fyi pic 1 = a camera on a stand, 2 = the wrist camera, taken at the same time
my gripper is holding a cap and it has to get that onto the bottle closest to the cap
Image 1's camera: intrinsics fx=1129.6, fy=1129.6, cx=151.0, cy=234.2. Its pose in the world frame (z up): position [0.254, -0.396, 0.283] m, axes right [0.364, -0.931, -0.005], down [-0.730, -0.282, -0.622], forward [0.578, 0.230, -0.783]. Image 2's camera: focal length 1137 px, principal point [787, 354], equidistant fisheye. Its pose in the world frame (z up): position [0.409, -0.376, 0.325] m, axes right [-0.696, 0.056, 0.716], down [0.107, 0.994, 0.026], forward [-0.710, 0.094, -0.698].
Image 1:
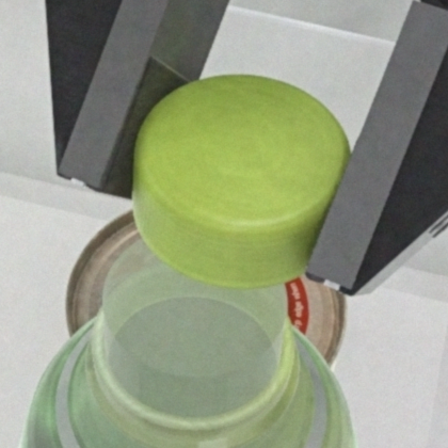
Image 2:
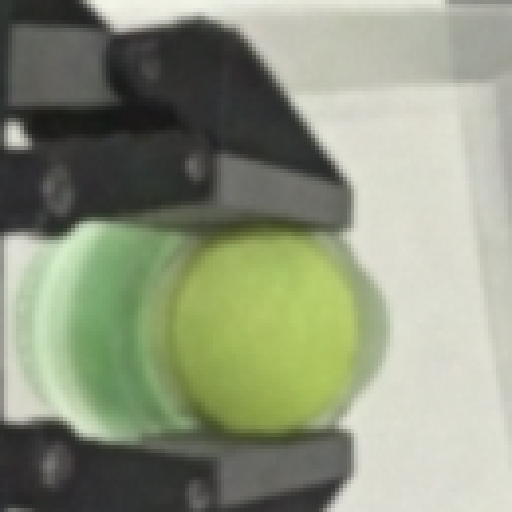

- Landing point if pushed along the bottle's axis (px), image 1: [235, 224]
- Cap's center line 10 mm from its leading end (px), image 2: [262, 331]
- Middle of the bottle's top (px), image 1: [194, 297]
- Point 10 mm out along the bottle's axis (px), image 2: [342, 331]
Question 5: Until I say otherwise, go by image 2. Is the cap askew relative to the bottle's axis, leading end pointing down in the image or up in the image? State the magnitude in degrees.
1° down
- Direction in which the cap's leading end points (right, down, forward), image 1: [-0.01, 0.62, 0.79]
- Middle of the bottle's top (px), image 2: [318, 330]
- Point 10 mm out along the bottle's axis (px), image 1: [196, 253]
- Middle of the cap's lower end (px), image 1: [237, 203]
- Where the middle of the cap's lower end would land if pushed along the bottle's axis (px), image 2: [232, 332]
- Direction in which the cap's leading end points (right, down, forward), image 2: [-0.71, -0.01, 0.70]
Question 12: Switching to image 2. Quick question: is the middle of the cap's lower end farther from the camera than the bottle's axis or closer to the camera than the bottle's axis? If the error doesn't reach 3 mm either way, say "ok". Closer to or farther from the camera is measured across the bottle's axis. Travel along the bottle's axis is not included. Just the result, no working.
Closer
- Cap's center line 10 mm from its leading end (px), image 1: [243, 156]
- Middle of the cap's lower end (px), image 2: [241, 332]
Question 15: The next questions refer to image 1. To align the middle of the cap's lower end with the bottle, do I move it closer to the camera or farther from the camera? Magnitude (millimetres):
13.5 mm closer
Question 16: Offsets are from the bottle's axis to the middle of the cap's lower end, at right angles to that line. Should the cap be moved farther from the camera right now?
No
